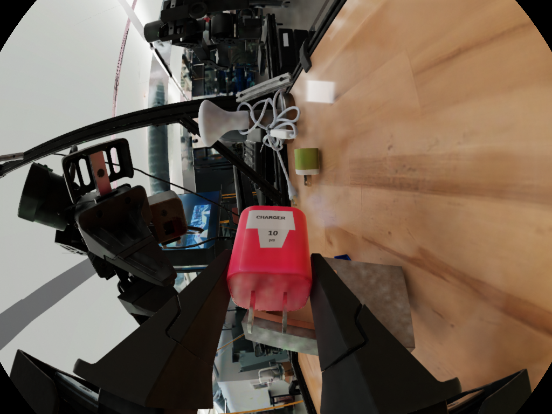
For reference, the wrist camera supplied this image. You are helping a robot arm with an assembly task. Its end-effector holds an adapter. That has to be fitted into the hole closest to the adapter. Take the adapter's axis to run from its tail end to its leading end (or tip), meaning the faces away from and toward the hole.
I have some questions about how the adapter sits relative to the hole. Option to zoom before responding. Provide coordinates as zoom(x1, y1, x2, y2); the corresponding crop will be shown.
zoom(150, 174, 390, 414)
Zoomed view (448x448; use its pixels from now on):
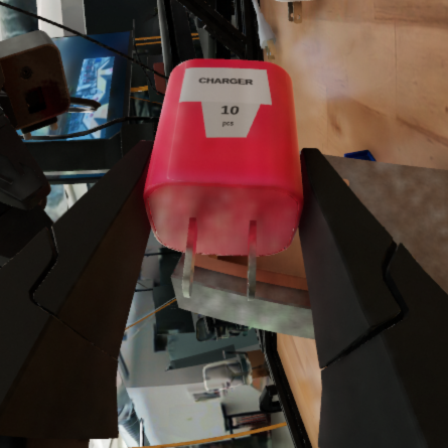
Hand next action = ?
Tilt the adapter's tail end 2.1° to the left and 10.4° away from the viewer, pivoting on its leading end. Roll it 14.6° clockwise, as seen from its tail end. Shift the adapter 15.4 mm to the right and 5.0 mm away from the viewer. Then guide it straight in.
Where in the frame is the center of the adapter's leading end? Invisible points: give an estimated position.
(227, 194)
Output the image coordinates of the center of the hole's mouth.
(278, 220)
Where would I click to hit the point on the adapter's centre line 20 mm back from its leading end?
(227, 150)
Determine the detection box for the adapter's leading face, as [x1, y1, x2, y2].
[174, 141, 273, 257]
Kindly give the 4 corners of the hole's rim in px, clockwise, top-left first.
(243, 170), (338, 186), (323, 280), (207, 256)
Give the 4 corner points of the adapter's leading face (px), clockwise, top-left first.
(190, 141), (270, 144), (273, 257), (174, 253)
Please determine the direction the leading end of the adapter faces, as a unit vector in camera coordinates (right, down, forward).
[-0.01, 0.78, 0.62]
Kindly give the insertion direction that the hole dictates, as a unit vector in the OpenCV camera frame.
[0.01, 0.88, 0.47]
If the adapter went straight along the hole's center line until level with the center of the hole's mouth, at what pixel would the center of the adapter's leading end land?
(228, 231)
